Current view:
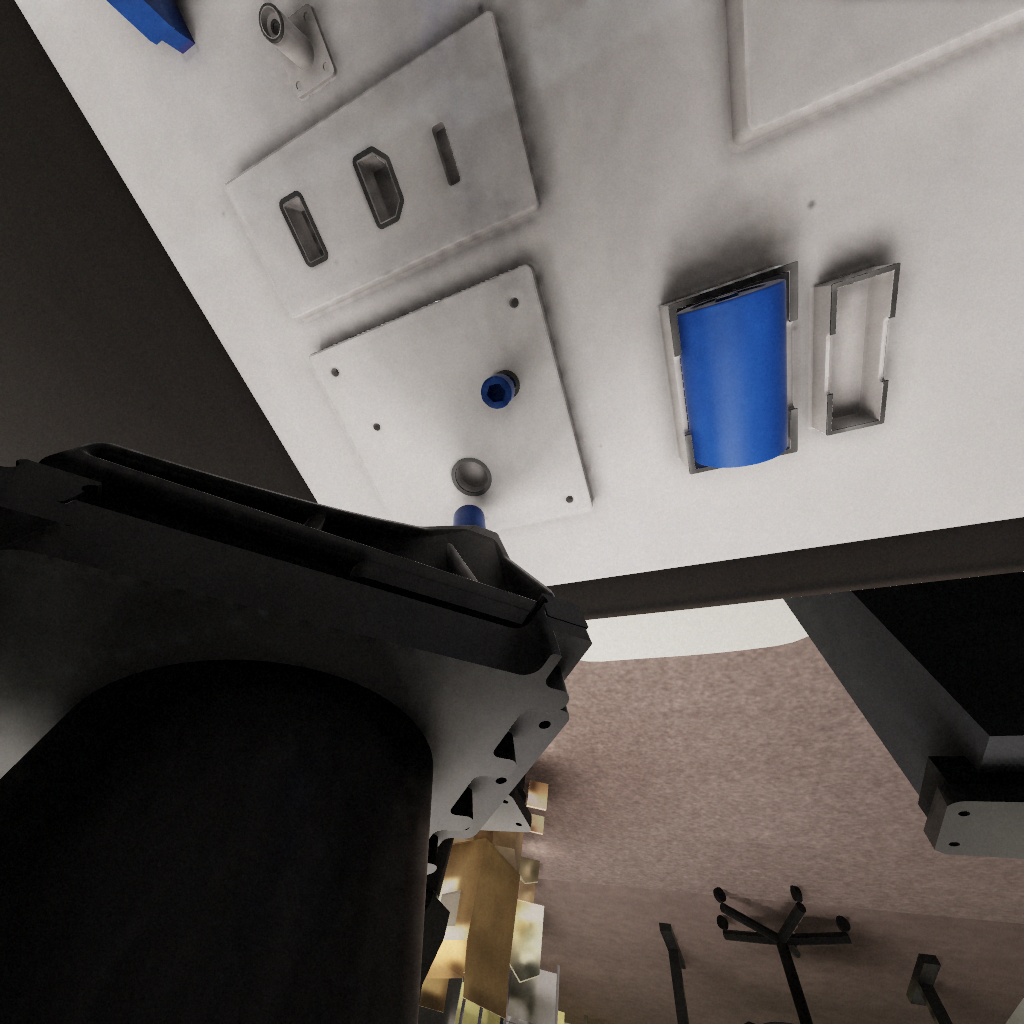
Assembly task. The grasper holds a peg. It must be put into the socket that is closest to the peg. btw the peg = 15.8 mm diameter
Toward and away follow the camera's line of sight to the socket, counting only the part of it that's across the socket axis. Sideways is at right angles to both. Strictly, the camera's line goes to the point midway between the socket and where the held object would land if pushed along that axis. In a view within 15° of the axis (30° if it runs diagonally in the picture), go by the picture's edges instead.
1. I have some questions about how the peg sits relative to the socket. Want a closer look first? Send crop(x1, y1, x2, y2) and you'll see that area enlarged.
crop(370, 440, 530, 600)
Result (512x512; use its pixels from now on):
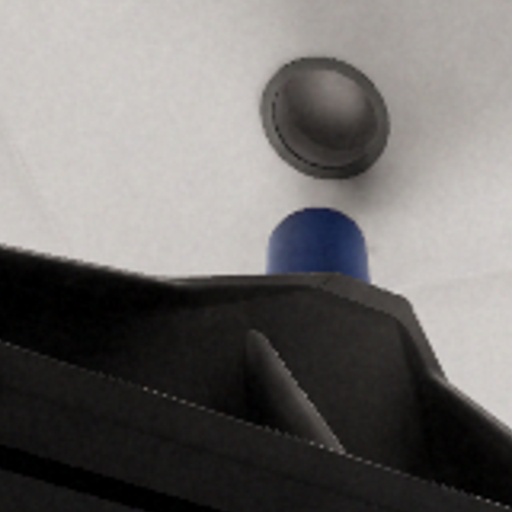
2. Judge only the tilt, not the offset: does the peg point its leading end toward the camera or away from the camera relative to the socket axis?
Away
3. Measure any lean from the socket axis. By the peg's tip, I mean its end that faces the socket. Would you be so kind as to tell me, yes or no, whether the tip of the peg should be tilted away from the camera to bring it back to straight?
No
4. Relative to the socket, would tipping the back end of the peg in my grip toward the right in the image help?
No
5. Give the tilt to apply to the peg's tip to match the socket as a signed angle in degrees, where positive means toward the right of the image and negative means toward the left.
+13°
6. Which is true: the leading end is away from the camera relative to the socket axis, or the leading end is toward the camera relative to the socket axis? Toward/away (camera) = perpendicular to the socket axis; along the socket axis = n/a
Away
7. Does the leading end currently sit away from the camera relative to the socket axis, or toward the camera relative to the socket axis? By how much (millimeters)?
Away, 15 mm
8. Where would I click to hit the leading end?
[317, 250]
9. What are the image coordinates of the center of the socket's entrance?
[324, 120]
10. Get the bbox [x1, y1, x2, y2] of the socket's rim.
[273, 69, 376, 168]
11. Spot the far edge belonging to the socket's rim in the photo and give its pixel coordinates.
[300, 160]
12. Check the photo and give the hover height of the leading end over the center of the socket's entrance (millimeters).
10 mm
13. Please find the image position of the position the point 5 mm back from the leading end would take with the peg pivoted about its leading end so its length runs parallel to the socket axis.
[308, 266]
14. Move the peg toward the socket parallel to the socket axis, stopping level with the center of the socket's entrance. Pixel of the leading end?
[334, 220]
